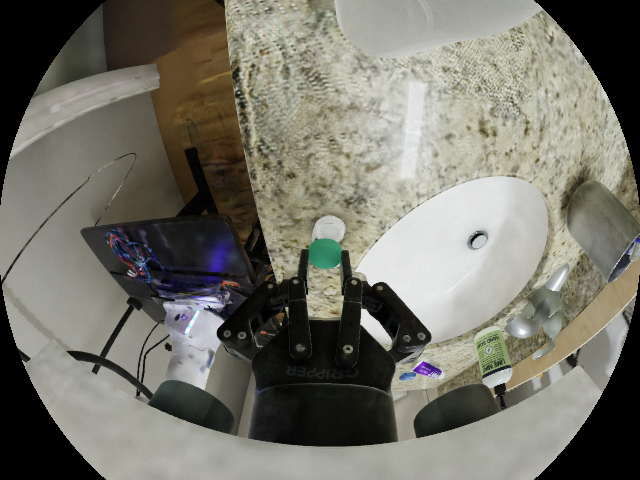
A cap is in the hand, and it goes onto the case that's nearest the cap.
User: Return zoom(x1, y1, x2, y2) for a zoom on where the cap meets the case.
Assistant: zoom(280, 200, 380, 300)
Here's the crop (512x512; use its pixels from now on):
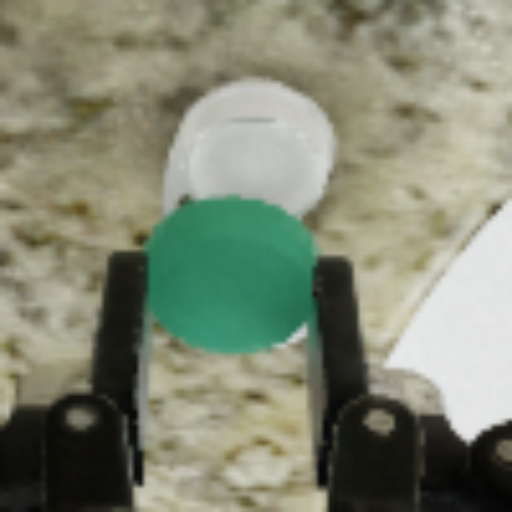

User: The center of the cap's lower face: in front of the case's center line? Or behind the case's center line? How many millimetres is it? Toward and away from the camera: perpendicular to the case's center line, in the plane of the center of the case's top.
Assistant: 7.0 mm behind

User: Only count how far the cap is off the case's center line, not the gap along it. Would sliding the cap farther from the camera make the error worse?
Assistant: Yes

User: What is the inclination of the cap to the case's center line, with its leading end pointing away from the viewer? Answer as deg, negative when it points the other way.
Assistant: +1

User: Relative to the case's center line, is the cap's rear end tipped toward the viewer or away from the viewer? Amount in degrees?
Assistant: 1 deg toward

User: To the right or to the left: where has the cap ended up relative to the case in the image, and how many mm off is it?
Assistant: To the left, 2.0 mm

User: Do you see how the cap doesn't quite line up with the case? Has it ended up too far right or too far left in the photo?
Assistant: It's ended up too far left.

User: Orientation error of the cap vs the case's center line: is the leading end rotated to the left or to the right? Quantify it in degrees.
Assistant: 1 deg left
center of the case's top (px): (253, 174)
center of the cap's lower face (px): (233, 263)
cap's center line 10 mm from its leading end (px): (229, 303)
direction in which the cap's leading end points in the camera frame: [0.08, -0.64, 0.76]
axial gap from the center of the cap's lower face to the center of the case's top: 16.7 mm
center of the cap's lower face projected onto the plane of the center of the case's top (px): (240, 201)
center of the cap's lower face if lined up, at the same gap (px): (247, 236)
